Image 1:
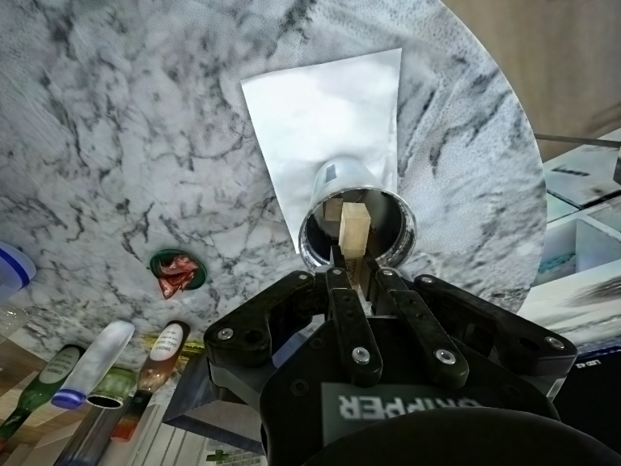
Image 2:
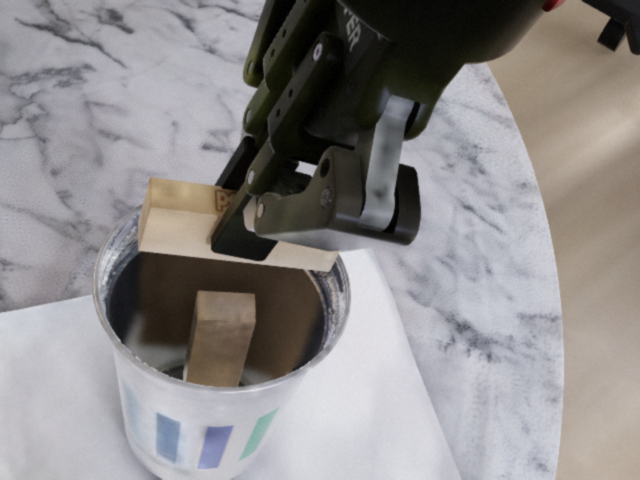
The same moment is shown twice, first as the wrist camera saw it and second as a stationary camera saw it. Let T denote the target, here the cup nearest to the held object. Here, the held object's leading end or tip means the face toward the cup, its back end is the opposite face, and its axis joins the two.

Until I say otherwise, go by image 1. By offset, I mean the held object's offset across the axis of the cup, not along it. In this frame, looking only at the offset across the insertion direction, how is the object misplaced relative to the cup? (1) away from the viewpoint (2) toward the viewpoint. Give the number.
2
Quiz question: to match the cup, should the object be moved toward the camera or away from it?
Away from it
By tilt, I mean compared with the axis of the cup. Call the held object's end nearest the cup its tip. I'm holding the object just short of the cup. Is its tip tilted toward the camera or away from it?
Away from the camera.
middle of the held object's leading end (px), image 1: (347, 248)
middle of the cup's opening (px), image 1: (357, 243)
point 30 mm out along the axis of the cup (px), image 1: (363, 269)
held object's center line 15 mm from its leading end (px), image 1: (349, 259)
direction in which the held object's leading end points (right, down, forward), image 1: [0.04, -0.47, 0.88]
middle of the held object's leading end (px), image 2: (235, 247)
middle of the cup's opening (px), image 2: (225, 282)
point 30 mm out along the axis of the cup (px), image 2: (235, 235)
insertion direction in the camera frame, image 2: [-0.20, 0.60, 0.78]
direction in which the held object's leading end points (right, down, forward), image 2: [-0.31, 0.62, 0.73]
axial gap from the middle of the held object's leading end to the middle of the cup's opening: 11 mm
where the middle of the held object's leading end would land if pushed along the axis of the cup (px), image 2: (231, 263)
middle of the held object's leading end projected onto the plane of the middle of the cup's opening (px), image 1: (346, 240)
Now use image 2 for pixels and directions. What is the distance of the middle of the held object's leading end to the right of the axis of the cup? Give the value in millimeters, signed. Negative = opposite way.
+1
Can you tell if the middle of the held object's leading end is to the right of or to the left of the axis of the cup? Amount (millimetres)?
1 mm right
